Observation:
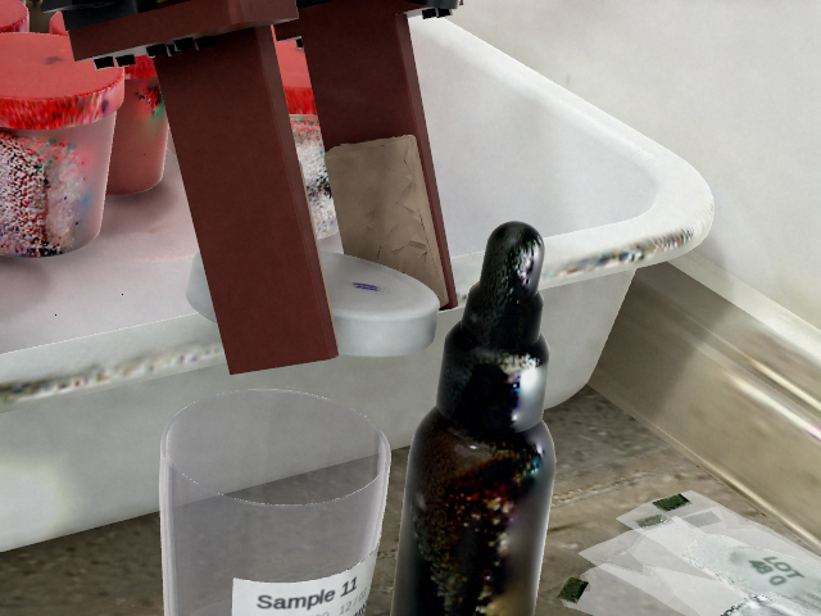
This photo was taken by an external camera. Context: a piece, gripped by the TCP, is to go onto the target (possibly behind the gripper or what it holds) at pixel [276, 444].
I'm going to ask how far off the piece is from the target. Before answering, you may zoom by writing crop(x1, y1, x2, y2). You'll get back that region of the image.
crop(20, 126, 510, 616)
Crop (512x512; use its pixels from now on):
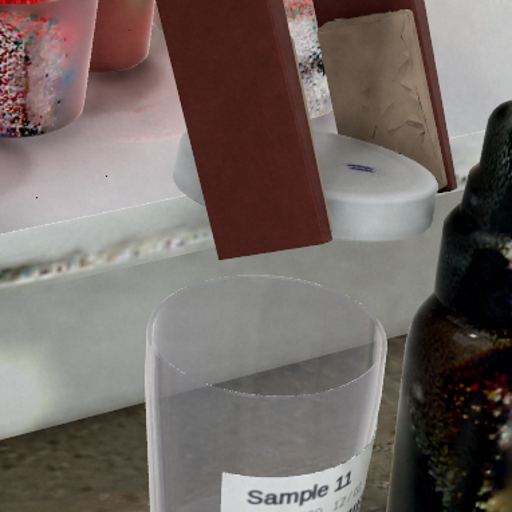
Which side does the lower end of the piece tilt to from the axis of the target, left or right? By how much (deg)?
6° left
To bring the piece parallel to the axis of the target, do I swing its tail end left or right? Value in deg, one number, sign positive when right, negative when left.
-6
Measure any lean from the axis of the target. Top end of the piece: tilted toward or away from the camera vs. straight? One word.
away
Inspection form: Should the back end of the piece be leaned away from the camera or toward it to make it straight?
The back end should be leaned 12° toward the camera.
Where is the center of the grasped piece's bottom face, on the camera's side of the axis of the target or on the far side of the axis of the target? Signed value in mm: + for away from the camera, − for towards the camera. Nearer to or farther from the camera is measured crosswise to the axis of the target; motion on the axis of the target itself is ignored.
9.9
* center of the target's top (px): [267, 333]
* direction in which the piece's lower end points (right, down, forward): [-0.19, 0.95, 0.25]
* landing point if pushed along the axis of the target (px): [292, 311]
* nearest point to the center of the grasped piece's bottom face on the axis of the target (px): [277, 219]
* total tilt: 13°
